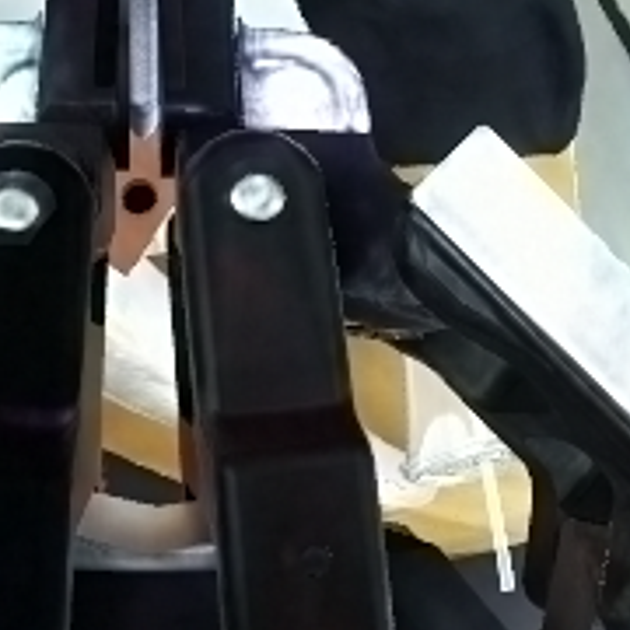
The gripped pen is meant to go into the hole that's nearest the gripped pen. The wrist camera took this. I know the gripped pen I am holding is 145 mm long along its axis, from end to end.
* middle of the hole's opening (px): (139, 196)
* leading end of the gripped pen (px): (142, 135)
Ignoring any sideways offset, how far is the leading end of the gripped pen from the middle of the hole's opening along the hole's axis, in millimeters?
Hard to tell from nearly end-on: roughly 3 to 23 mm. A side view would settle it.
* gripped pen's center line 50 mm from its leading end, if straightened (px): (141, 91)
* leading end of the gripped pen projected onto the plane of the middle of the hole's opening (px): (143, 143)
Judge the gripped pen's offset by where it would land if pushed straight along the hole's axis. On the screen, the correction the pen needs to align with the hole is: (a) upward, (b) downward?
(b) downward
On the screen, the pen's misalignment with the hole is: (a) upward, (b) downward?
(a) upward
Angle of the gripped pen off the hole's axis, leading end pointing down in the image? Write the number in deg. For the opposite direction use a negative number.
10
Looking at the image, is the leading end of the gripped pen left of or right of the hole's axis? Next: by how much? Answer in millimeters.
right, 0.9 mm
